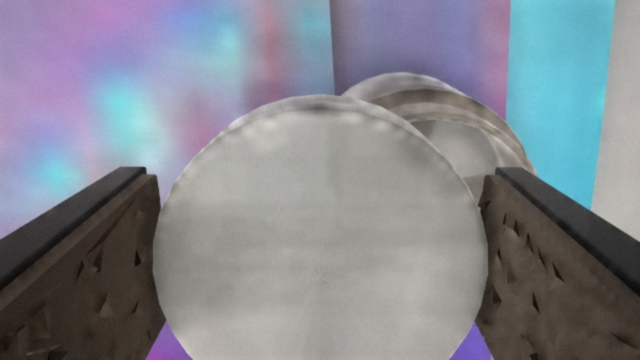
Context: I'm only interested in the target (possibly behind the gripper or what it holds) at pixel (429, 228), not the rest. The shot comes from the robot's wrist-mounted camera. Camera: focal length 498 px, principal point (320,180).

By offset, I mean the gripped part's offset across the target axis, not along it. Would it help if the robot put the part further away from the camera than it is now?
Yes

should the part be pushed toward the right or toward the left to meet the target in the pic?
toward the right

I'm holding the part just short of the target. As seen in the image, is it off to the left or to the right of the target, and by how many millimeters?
To the left, 20 mm
